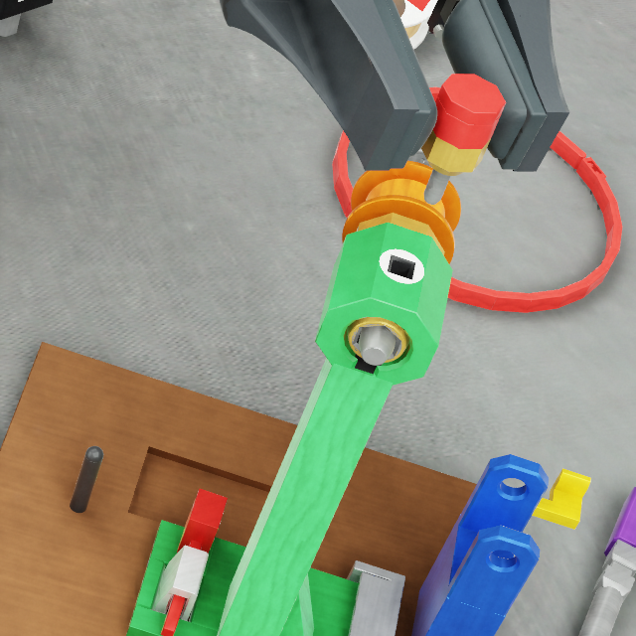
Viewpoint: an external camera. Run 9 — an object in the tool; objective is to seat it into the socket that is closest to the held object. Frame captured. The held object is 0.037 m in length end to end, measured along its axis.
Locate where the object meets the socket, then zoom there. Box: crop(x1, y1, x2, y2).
crop(280, 100, 520, 340)
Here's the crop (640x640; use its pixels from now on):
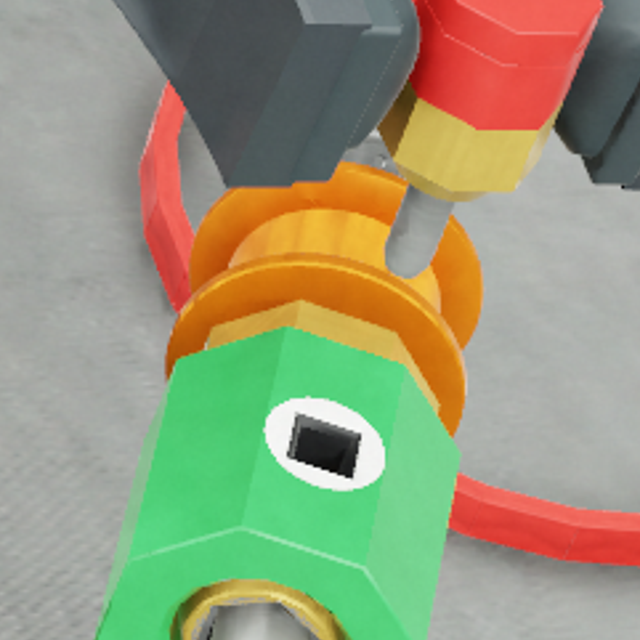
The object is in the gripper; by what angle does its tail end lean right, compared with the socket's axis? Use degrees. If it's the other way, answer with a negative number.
-2
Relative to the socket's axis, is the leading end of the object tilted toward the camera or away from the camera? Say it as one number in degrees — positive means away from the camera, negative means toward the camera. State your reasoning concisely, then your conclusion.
If it were straight, the object would be seen about 50° from end-on
It's seen about 54° from end-on
Its tail end leans 54 - 50 = 4° away from the camera, so its leading end points toward the camera
So: -4
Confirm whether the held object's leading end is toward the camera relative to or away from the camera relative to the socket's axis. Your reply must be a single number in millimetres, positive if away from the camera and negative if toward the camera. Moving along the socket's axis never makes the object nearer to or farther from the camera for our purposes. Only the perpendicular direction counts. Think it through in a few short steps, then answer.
Leading end at (401, 268), socket at (324, 443)
Gap along the axis ≈ 24.9 mm
Pushed straight in, it lands at (325, 438)
Its miss has a component of 5.2 px away from the camera
Scale that way ≈ 6.46 px/mm
Offset = 5.2 / 6.46 = 0.8 mm
So: 0.8
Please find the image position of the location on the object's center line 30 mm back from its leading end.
(495, 36)
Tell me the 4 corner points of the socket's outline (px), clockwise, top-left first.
(299, 412), (359, 433), (350, 475), (289, 454)
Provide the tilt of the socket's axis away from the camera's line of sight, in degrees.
48 deg
